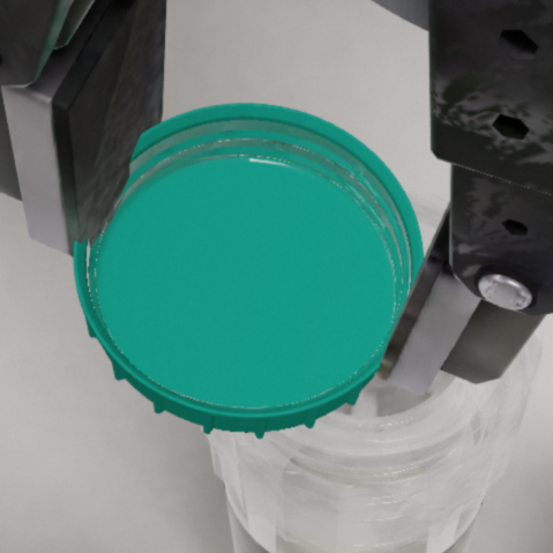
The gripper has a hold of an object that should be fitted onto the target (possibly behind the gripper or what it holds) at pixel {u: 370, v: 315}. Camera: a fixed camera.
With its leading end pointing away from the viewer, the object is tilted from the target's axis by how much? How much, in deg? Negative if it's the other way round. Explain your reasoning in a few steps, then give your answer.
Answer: If it were straight, the object would be seen about 31° from end-on
It's seen about 22° from end-on
Its tail end leans 31 - 22 = 9° toward the viewer, so its leading end points away from the viewer
Final answer: 9
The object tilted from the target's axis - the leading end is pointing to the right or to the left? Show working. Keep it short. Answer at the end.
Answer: Leading end at (250, 290)
10 mm back along its center line: (255, 259)
If it were straight, that would be at (246, 248)
The difference has a component of 9.0 px to the right
At about 8.66 px/mm, that's 9.0 / 8.66 = 1.0 mm
Its tail end leans asin(1.0 / 10) = 6° that way, so its leading end points to the left
Final answer: left
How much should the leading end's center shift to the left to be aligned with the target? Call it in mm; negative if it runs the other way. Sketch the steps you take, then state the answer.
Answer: Leading end at (250, 290), target at (370, 315)
Gap along the axis ≈ 4.8 mm
Pushed straight on, it lands at (251, 309)
Its miss has a component of 118.7 px to the left
Scale that way ≈ 7.82 px/mm
Offset = 118.7 / 7.82 = 15.2 mm
Final answer: -15.2
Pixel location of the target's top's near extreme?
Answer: (373, 446)
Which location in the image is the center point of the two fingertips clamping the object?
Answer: (261, 256)
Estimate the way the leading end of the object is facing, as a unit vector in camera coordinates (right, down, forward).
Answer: [-0.31, 0.32, 0.90]
